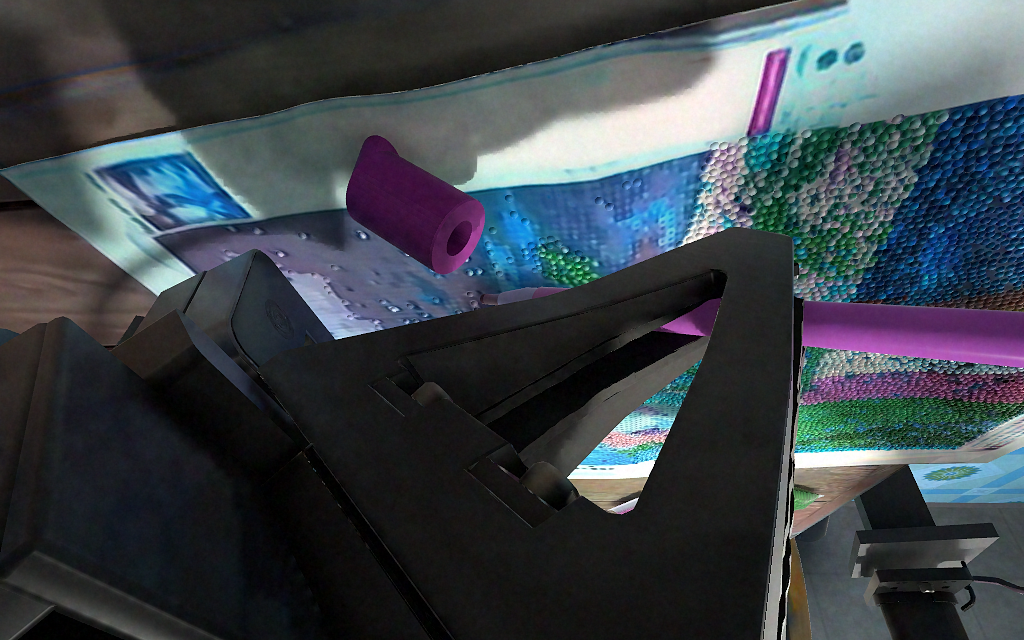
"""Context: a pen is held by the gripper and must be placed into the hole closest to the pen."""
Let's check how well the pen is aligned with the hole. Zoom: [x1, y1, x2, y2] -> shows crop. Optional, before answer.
[350, 180, 540, 370]
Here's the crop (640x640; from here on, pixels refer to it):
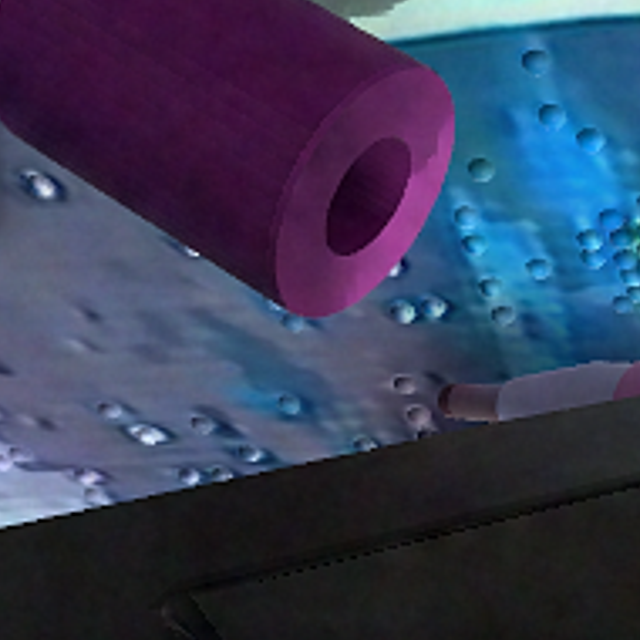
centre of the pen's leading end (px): x=446, y=399
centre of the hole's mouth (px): x=369, y=197
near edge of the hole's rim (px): x=342, y=177
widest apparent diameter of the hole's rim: 133 px
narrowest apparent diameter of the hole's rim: 63 px
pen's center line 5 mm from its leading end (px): x=501, y=404
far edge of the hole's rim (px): x=393, y=215
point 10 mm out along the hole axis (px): x=478, y=262
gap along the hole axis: 13 mm
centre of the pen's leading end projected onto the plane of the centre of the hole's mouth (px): x=312, y=314
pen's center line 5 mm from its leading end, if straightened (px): x=502, y=435
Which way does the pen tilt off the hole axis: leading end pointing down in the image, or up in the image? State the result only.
down
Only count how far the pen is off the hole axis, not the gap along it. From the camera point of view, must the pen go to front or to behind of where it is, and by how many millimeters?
To front, 2 mm
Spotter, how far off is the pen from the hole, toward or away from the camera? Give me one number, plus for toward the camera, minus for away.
-2 mm
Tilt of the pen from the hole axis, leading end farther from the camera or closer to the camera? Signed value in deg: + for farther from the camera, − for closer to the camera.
21
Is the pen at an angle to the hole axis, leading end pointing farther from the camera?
yes
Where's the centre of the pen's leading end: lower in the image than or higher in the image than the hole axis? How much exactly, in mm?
9 mm lower
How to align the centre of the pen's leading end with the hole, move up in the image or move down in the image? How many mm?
9 mm up
